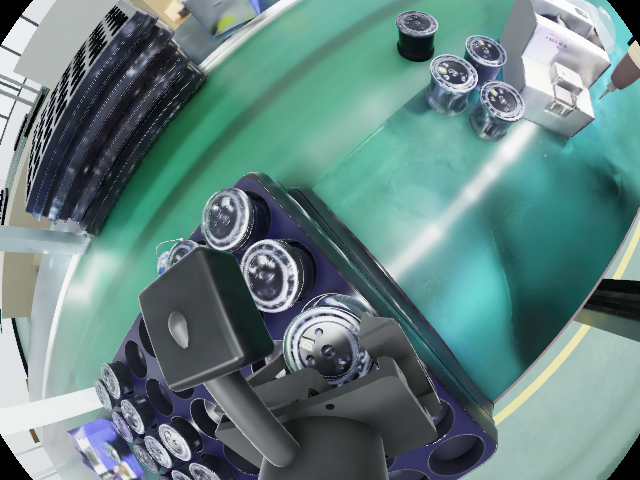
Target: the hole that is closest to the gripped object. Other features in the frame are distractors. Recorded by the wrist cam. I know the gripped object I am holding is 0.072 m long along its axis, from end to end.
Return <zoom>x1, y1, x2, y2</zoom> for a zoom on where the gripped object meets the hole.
<zoom>270, 240, 440, 410</zoom>
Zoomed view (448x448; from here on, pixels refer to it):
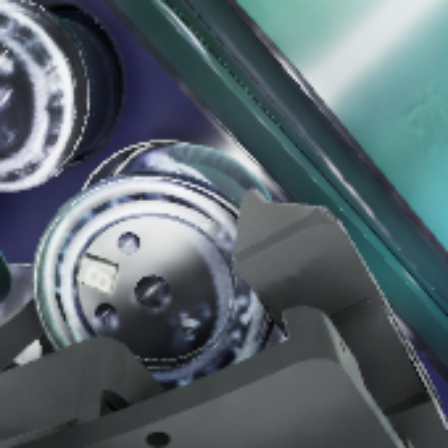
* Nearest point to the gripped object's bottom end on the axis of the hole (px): (160, 237)
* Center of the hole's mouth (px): (163, 232)
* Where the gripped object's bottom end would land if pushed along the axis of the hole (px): (190, 229)
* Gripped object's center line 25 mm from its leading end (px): (176, 251)

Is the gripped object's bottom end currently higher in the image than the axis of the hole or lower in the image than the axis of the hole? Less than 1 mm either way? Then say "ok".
Higher

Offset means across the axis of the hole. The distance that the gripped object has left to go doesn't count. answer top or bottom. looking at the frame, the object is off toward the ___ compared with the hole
top
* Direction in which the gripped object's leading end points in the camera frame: [0.22, 0.09, 0.97]
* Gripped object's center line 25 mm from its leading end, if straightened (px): (174, 251)
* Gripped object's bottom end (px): (186, 233)
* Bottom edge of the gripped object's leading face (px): (185, 317)

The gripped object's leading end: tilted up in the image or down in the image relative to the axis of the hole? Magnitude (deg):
1° down

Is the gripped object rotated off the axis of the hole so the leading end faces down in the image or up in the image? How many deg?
1° down

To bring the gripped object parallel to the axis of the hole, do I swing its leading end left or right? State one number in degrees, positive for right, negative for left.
+2

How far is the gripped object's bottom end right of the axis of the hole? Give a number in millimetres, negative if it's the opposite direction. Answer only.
+10.5

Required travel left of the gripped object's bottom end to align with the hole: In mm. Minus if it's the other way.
+10.5
